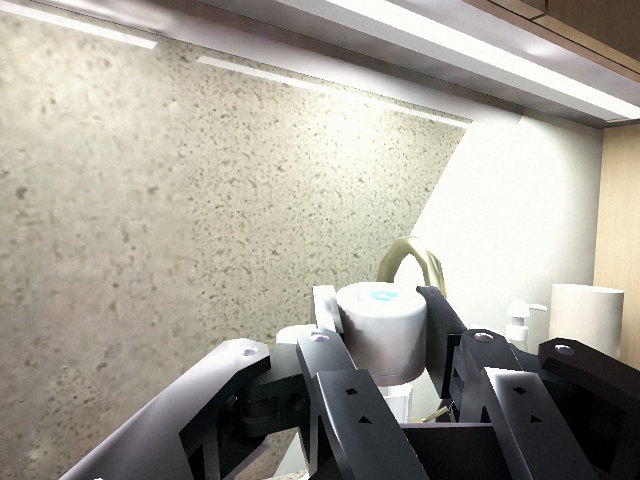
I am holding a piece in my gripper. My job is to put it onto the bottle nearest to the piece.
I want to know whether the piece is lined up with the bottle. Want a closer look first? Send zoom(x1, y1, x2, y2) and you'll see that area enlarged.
zoom(280, 250, 480, 450)
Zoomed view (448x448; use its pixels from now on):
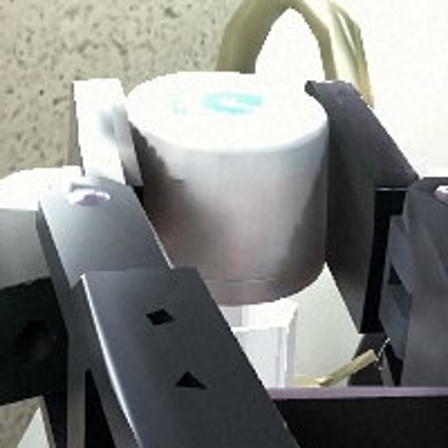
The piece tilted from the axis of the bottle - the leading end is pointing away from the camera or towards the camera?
Away
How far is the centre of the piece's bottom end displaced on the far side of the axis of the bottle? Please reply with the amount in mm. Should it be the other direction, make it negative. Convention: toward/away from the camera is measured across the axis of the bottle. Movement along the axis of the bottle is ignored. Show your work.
Leading end at (216, 247), bottle at (210, 301)
Gap along the axis ≈ 8.5 mm
Pushed straight on, it lands at (212, 303)
Its miss has a component of 1.1 px towards the camera
Scale that way ≈ 2.02 px/mm
Offset = 1.1 / 2.02 = 0.5 mm
Answer: -0.5
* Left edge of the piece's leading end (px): (109, 236)
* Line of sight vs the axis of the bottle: 73 degrees
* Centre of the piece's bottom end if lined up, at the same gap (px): (213, 246)
